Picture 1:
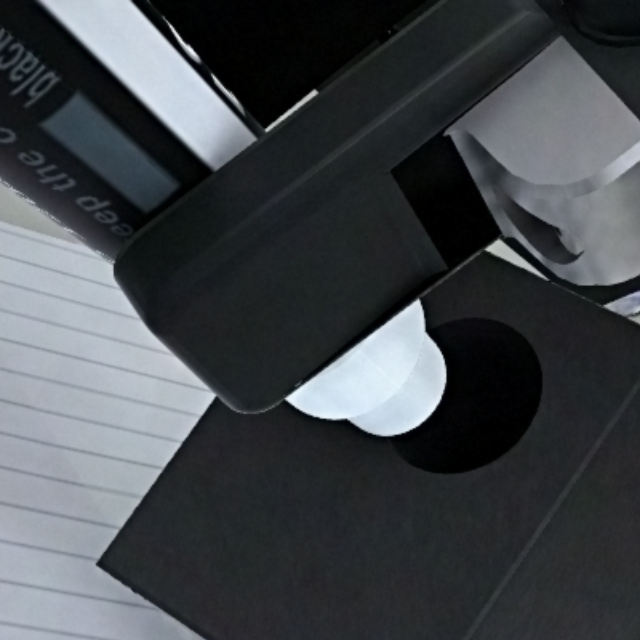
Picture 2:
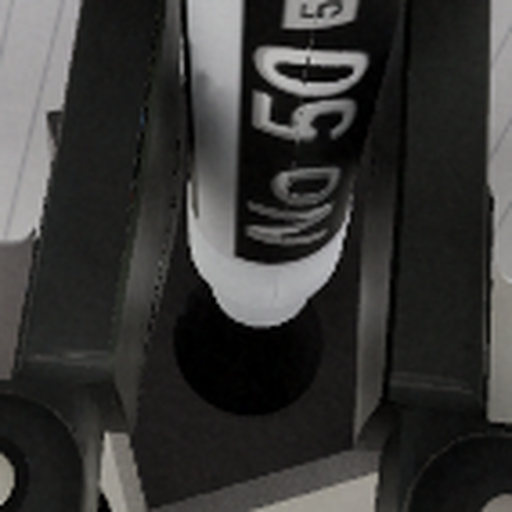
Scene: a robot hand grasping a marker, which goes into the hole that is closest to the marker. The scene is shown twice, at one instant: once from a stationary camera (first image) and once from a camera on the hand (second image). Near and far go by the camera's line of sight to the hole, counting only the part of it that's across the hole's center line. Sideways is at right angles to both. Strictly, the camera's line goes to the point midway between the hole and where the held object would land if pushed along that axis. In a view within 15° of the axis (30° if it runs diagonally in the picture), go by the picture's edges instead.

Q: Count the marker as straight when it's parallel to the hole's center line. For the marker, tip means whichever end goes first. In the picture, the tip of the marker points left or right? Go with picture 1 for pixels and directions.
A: right

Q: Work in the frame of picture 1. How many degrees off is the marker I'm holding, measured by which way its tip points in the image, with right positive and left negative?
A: 4°

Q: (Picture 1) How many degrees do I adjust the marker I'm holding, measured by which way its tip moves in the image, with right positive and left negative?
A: -4°

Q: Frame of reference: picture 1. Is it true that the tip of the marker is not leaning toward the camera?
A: Yes

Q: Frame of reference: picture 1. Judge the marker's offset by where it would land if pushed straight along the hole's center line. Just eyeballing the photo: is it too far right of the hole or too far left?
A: It's too far left.

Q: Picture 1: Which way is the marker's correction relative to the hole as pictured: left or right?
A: Right
